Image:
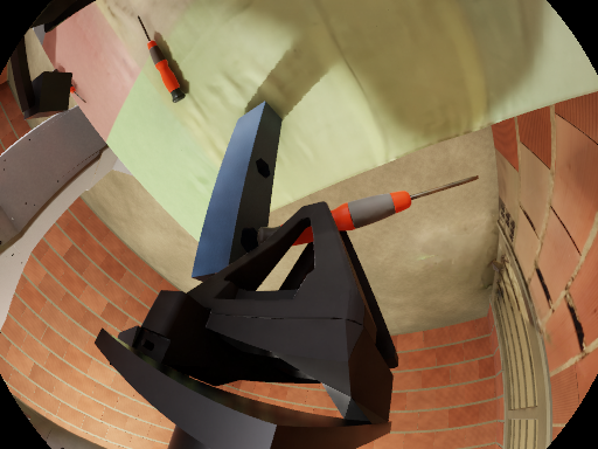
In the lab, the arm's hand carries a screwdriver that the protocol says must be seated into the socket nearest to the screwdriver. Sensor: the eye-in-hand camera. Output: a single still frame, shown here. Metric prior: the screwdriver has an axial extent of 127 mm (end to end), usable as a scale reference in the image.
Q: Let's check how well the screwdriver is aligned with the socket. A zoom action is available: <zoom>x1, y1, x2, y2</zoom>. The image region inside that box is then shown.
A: <zoom>210, 170, 370, 330</zoom>
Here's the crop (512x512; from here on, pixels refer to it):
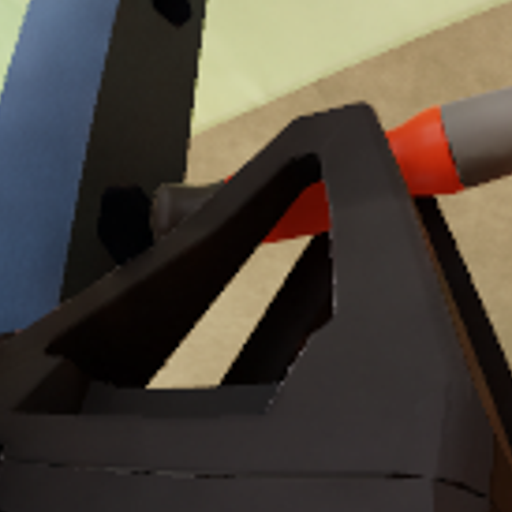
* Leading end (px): [167, 231]
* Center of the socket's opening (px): [132, 228]
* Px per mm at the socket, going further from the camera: 3.5
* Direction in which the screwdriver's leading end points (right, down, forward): [-0.91, 0.28, 0.31]
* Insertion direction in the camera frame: [-0.83, 0.26, 0.49]
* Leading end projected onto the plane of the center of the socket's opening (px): [136, 240]
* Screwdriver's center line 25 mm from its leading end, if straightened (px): [280, 198]
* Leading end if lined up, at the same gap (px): [163, 219]

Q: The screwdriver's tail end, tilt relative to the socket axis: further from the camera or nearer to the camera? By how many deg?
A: 11.8 degrees further

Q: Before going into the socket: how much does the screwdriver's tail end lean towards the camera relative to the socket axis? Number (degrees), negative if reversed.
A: -11.8
